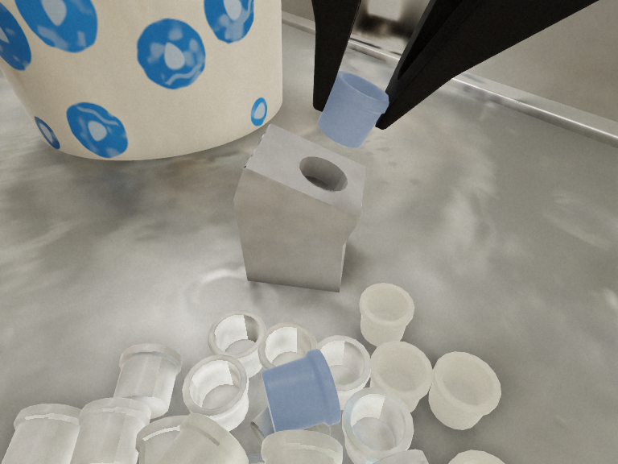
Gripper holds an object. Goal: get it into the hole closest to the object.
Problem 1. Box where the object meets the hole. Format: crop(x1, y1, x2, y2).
crop(230, 60, 430, 260)
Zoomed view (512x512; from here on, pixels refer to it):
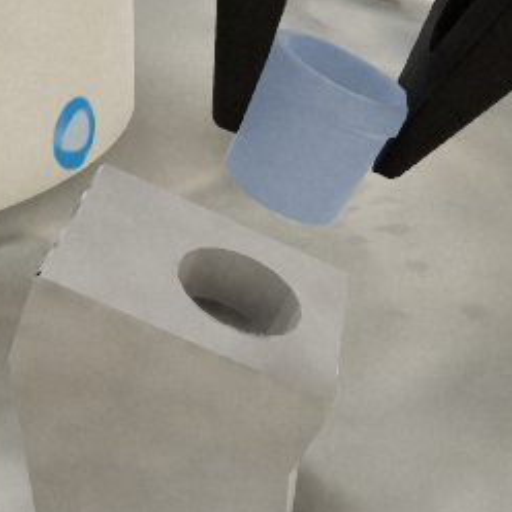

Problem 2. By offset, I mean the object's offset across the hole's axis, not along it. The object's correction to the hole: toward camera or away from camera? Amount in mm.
Away from camera, 9.3 mm.

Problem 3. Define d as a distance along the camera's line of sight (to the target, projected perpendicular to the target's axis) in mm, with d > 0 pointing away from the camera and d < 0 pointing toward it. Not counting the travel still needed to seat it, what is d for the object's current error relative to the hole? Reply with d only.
-9.3

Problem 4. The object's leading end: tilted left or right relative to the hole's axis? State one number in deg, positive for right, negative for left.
-1

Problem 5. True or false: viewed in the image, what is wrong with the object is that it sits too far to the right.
False

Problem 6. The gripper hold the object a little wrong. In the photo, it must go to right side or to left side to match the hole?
Right side

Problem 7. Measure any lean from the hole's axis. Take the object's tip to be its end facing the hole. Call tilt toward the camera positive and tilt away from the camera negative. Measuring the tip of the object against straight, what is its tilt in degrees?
+5°

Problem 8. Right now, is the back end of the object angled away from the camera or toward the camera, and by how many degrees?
Away from the camera, 5 degrees
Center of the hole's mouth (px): x=240, y=290
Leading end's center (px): x=280, y=190
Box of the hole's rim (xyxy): [177, 247, 301, 336]
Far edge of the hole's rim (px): x=255, y=259
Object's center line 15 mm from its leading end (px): x=336, y=84
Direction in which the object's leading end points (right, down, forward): [-0.41, 0.71, 0.58]
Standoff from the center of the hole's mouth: 21.9 mm
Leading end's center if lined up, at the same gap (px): x=303, y=168
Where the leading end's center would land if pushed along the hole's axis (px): x=216, y=316
